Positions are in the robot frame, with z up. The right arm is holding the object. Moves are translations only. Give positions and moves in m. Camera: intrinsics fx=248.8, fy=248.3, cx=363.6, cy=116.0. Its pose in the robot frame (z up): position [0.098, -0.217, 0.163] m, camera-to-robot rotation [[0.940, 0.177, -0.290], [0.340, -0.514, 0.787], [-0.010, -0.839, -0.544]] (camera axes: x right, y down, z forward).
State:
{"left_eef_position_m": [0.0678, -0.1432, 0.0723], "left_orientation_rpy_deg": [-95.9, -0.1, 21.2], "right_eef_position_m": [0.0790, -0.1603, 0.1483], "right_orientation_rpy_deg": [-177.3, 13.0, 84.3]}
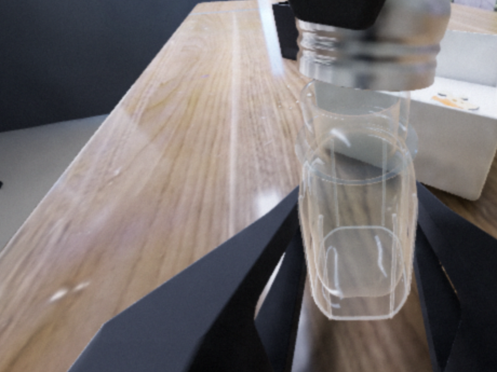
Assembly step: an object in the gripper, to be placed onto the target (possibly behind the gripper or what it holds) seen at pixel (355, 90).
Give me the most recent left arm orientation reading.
[-95.9, -0.1, 21.2]

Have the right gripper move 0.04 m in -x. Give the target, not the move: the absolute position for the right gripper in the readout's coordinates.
[0.0390, -0.1603, 0.1483]

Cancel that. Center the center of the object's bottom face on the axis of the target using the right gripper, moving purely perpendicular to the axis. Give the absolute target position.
[0.0753, -0.1584, 0.1483]
